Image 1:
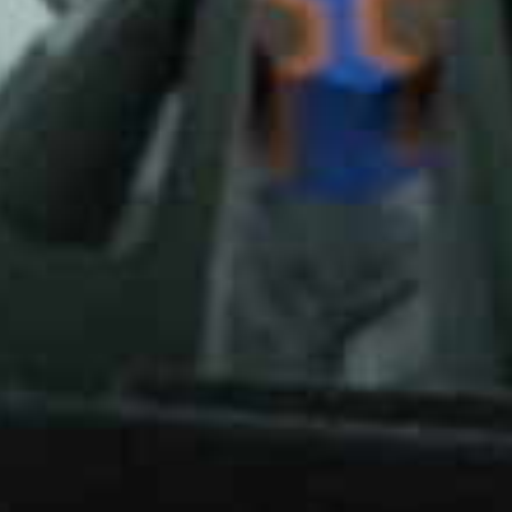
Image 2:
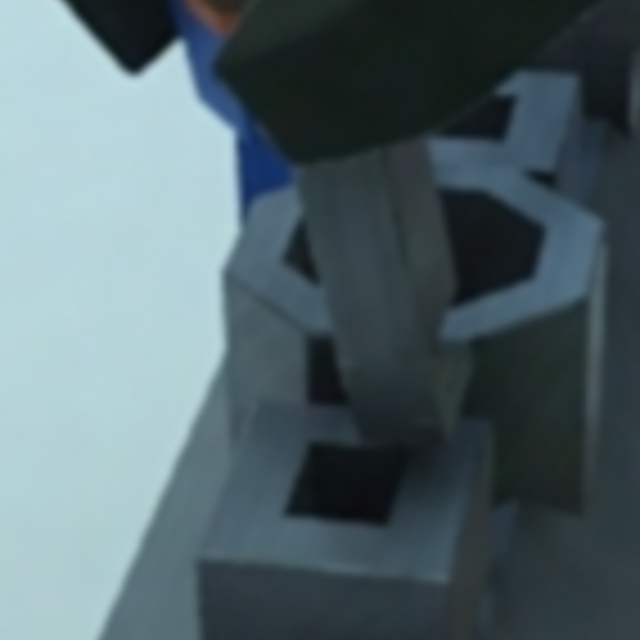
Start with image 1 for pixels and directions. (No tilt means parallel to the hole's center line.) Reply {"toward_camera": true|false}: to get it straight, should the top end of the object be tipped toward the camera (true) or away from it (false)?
{"toward_camera": true}

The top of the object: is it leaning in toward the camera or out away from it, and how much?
Out away from the camera, 12 degrees

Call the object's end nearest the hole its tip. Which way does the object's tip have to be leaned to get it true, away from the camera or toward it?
Away

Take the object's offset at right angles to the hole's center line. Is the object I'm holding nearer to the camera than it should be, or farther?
It's nearer than it should be.

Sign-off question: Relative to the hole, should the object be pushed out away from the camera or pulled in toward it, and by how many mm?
Out away from the camera, 7.5 mm

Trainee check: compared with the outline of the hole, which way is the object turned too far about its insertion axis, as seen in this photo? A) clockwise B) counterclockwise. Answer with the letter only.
A

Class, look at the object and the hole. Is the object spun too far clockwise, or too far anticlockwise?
clockwise

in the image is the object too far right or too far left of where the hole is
too far right

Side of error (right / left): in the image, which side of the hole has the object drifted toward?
Right

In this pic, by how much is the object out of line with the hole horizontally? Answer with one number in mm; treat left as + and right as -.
-2.2 mm
